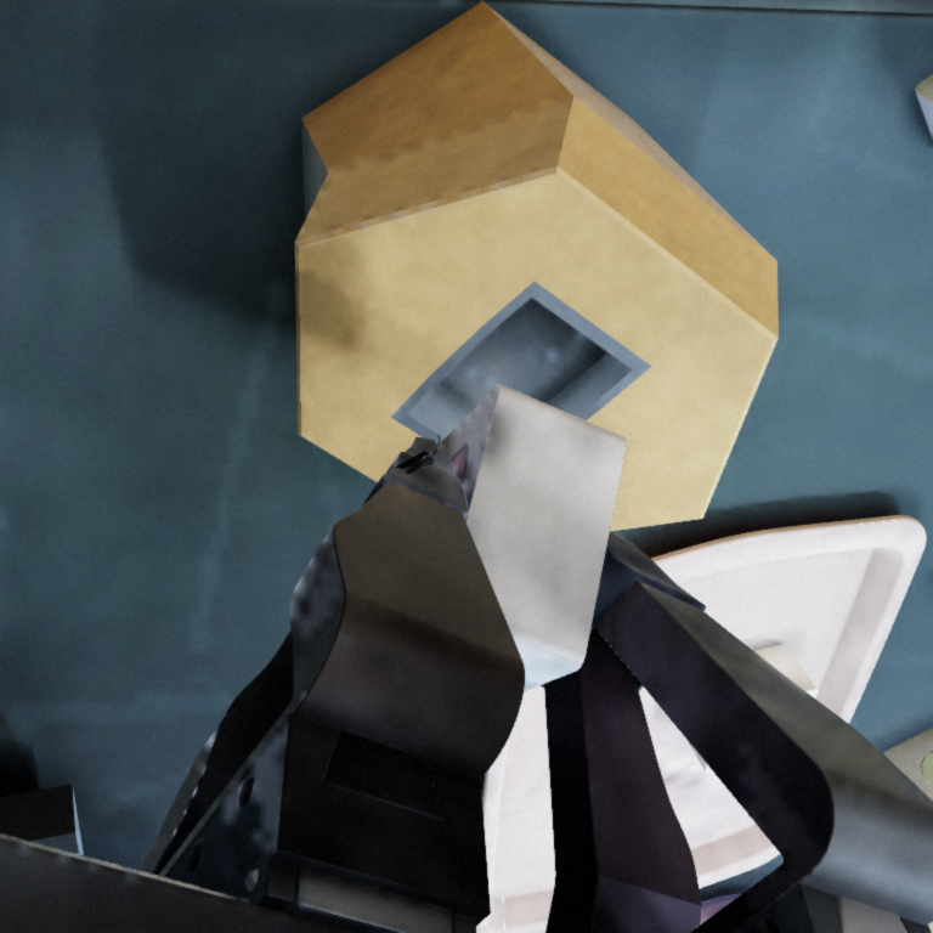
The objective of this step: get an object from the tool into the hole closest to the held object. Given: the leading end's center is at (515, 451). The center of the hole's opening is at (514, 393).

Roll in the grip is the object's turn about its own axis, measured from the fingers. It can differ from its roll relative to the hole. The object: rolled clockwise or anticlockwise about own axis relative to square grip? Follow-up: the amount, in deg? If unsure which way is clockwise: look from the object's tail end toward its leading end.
anticlockwise, 7 degrees

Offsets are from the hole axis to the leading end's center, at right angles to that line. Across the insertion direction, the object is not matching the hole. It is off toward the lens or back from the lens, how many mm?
Toward the lens, 9 mm.

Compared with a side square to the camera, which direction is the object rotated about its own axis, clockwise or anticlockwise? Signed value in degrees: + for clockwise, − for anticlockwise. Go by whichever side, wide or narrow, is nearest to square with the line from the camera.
18

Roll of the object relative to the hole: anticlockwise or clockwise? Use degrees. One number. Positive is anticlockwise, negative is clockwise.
10

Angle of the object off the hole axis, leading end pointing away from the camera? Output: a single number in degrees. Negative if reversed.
-16

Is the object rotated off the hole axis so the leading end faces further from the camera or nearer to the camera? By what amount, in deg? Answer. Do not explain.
nearer, 16 degrees

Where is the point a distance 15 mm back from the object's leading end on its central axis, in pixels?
(494, 535)

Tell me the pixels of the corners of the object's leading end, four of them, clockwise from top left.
(502, 379), (628, 433), (525, 509), (417, 466)

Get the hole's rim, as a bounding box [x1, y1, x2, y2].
[404, 295, 634, 475]

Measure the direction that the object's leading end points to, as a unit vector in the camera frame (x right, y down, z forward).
[0.23, -0.87, 0.44]

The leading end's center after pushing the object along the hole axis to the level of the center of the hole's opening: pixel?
(535, 357)
